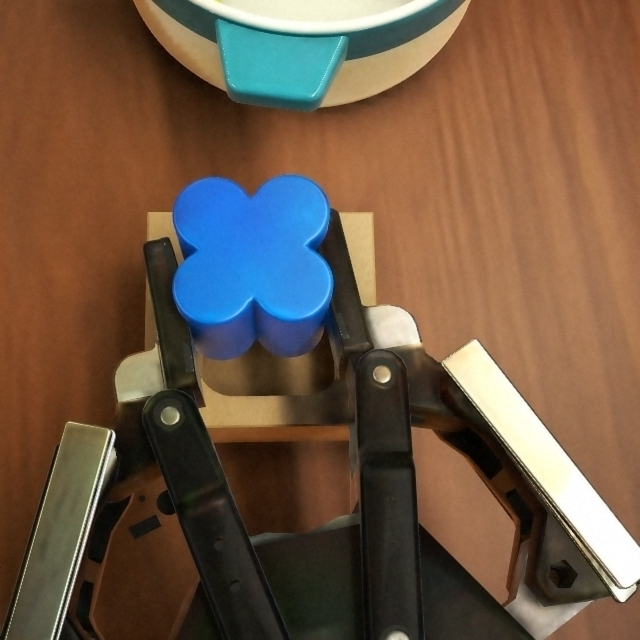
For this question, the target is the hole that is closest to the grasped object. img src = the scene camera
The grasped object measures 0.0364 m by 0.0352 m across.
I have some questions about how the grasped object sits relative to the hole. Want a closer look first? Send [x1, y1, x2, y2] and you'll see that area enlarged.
[90, 140, 450, 500]
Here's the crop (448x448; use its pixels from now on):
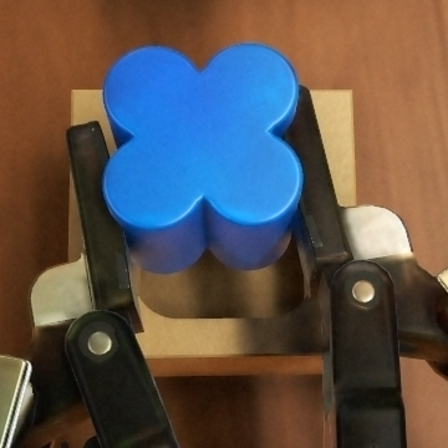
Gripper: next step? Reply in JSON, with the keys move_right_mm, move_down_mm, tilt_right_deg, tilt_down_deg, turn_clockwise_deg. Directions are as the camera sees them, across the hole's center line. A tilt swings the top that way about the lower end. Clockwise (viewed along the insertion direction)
{"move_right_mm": 3.9, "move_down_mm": 7.6, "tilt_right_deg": 0, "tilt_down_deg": 1, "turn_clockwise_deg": 2}
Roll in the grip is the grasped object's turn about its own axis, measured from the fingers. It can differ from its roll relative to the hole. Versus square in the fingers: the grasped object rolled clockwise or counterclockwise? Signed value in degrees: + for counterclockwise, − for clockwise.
-9
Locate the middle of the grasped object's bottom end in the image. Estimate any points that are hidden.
[205, 193]
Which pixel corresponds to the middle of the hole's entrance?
[223, 232]
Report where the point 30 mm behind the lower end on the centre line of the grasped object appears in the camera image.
[203, 150]
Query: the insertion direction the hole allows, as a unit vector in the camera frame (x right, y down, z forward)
[-0.06, 0.22, 0.97]
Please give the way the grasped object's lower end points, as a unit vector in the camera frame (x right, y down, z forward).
[-0.05, 0.24, 0.97]
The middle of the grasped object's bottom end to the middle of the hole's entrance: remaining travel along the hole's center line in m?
Unclear from nearly end-on: probably 0.0000 to 0.0150 m. A side view would settle it.
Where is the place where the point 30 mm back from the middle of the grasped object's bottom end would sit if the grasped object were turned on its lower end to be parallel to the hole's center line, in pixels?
[204, 153]
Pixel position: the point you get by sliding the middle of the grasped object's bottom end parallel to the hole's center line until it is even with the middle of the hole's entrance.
[205, 198]
